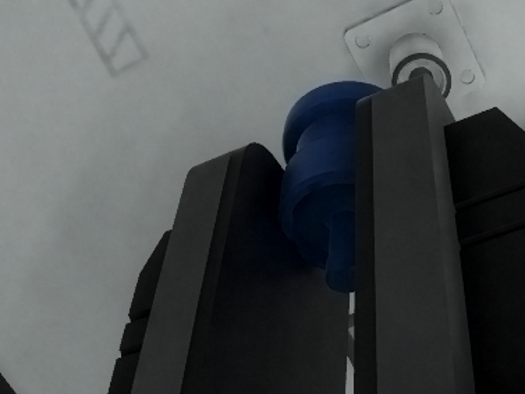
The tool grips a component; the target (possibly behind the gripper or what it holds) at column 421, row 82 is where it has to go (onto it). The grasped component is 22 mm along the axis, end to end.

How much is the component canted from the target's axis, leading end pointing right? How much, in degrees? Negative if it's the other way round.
1

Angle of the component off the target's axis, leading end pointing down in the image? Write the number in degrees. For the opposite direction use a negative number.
-18

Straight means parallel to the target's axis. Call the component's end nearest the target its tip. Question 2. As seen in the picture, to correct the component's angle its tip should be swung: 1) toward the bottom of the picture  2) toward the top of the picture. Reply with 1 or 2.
1

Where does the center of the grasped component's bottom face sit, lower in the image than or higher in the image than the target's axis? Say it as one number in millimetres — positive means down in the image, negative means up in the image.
-0.8

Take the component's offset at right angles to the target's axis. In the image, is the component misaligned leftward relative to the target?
Yes
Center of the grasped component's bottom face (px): (350, 133)
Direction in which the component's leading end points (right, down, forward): [0.02, -0.68, 0.74]
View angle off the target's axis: 15 deg
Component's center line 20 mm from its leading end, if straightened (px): (346, 204)
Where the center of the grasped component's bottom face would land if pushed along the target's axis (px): (353, 77)
